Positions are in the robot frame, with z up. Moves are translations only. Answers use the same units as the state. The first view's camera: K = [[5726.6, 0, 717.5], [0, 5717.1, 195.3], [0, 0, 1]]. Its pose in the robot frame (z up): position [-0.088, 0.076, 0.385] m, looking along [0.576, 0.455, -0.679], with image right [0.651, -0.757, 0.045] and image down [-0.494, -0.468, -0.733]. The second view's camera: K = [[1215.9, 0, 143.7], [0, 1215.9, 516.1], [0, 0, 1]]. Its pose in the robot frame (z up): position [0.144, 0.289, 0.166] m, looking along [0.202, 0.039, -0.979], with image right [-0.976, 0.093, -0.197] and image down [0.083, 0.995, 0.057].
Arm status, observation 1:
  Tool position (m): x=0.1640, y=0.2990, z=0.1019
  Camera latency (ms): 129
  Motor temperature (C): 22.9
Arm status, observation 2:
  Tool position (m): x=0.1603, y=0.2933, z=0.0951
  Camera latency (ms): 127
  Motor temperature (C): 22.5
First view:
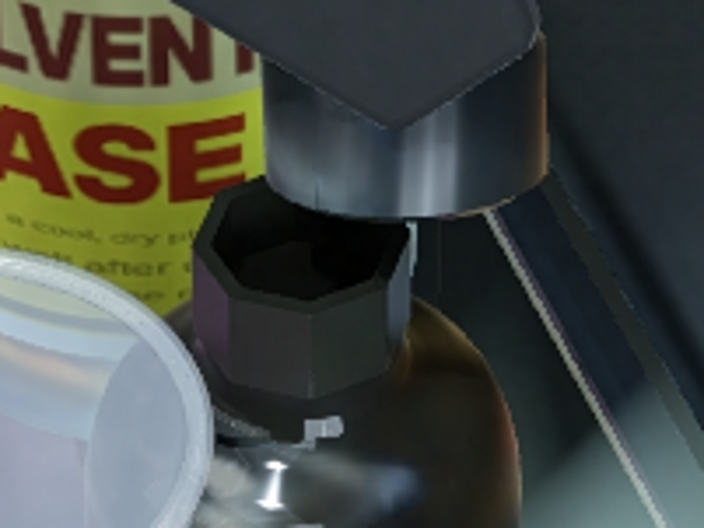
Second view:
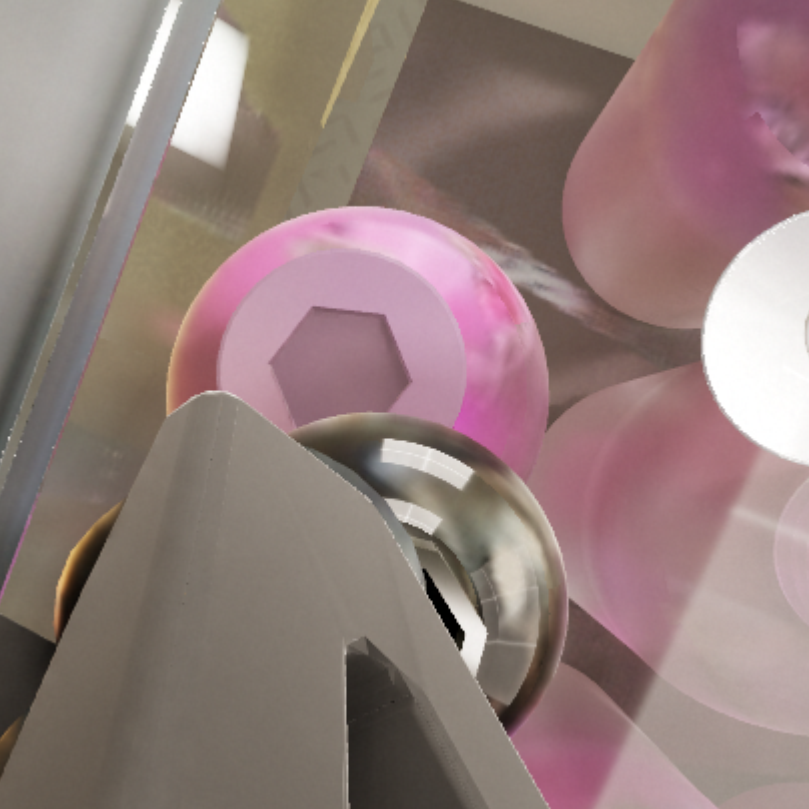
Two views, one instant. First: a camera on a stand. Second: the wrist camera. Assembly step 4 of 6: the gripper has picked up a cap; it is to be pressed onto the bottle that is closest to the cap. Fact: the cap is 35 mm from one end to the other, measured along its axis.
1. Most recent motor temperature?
22.5 C

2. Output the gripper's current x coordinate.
0.1603 m

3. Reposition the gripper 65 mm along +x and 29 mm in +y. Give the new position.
x=0.2253, y=0.3223, z=0.0951

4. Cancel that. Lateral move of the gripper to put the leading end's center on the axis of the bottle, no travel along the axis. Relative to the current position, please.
x=-0.0058, y=0.0058, z=0.0000
